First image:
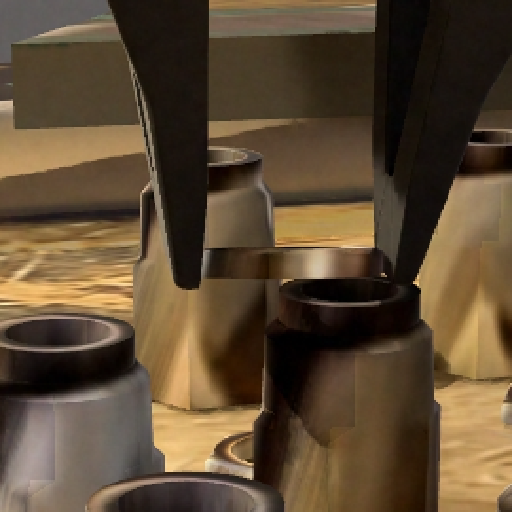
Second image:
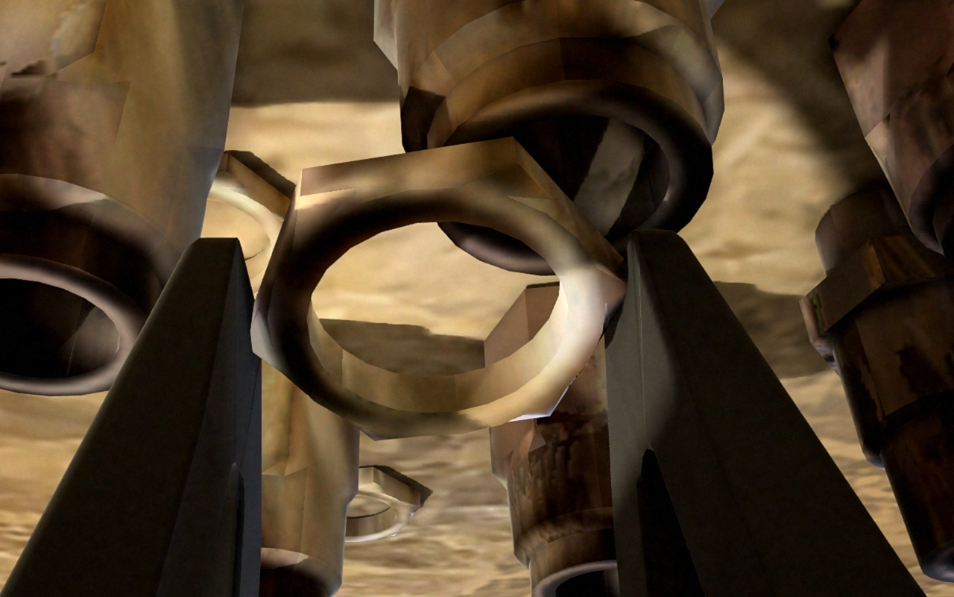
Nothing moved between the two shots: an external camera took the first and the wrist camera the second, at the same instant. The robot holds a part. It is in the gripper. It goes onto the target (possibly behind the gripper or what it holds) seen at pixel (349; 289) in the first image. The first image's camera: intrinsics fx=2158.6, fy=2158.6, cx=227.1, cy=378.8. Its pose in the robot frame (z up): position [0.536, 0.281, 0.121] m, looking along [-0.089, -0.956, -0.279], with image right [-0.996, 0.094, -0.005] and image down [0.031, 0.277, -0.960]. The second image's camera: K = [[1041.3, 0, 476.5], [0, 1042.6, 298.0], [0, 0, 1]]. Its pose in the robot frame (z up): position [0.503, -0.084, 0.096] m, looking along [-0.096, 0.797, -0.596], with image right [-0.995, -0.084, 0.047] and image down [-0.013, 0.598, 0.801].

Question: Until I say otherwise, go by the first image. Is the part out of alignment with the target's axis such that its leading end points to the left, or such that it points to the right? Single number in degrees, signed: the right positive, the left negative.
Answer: 0.9

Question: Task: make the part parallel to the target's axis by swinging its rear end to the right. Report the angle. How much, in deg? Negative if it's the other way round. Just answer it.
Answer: 0.9

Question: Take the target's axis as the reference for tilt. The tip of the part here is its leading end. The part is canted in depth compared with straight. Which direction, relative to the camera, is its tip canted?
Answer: Toward the camera

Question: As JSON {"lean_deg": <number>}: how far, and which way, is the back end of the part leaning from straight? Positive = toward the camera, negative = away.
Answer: {"lean_deg": -11.5}

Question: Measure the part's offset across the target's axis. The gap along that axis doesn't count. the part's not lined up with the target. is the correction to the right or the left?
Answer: to the right

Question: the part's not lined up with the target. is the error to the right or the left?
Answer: to the left

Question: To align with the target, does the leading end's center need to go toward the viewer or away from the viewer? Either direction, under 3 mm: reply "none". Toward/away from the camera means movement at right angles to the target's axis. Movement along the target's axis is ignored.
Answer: away

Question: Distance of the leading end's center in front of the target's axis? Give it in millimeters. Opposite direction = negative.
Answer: 8.4
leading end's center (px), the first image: (290, 275)
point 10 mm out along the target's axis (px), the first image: (350, 223)
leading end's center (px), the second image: (436, 289)
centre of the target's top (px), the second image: (569, 188)
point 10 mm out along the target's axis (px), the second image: (584, 296)
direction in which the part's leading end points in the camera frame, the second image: [-0.07, -0.67, 0.74]
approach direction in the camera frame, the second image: [-0.05, -0.80, 0.60]
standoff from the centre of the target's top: 4.1 mm
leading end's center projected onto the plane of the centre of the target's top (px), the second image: (435, 247)
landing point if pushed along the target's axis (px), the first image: (290, 303)

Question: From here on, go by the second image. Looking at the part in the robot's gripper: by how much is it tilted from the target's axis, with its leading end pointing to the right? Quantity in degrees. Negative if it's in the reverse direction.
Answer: -2.4

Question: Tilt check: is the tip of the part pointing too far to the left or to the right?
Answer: left
